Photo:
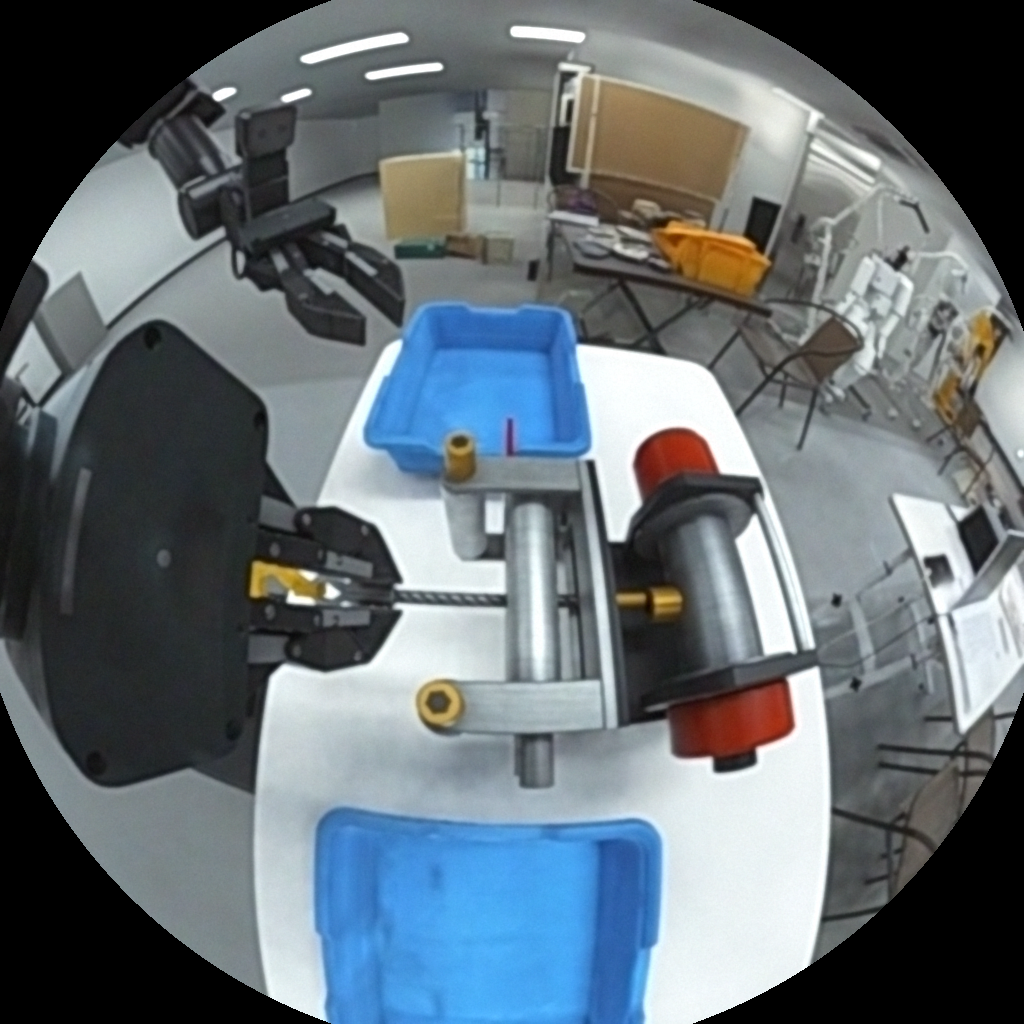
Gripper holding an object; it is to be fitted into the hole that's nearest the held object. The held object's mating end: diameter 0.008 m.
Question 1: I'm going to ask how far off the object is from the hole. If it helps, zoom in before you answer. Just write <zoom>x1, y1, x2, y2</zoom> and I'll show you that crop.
<zoom>580, 550, 680, 650</zoom>
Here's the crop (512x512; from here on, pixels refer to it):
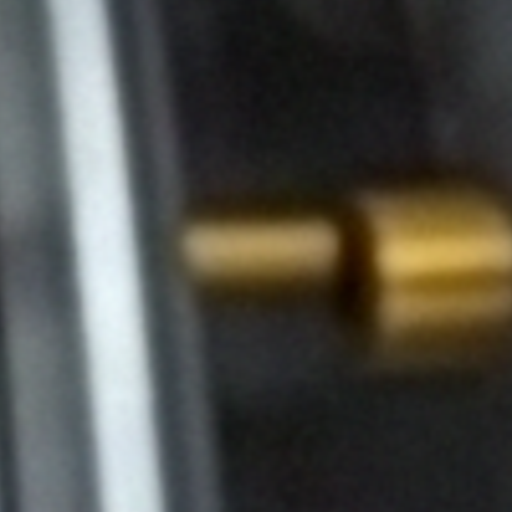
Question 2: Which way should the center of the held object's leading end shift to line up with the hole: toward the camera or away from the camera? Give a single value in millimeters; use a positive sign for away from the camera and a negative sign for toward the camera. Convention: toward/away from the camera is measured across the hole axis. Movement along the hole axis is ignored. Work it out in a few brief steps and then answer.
Leading end at (326, 253), hole at (349, 284)
Gap along the axis ≈ 1.0 mm
Pushed straight in, it lands at (334, 252)
Its miss has a component of 14.3 px away from the camera
Scale that way ≈ 3.35 px/mm
Offset = 14.3 / 3.35 = 4.3 mm
Answer: -4.3
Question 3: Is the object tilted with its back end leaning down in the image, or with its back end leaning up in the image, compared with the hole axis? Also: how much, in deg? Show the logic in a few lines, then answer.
Leading end at (326, 253)
10 mm back along its center line: (246, 256)
If it were straight, that would be at (245, 256)
The difference has a component of 0.2 px up in the image
At about 8.85 px/mm, that's 0.2 / 8.85 = 0.0 mm
Its back end leans asin(0.0 / 10) = 0° that way
Answer: 0°
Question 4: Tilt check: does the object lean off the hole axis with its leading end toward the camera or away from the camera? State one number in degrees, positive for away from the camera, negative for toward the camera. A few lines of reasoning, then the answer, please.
If it were straight, the object would be seen about 68° from end-on
It's seen about 65° from end-on
Its back end leans 68 - 65 = 3° toward the camera, so its leading end points away from the camera
Answer: 3
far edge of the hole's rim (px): (333, 284)
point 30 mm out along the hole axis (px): (93, 294)
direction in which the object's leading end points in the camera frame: [1.00, 0.04, 0.09]
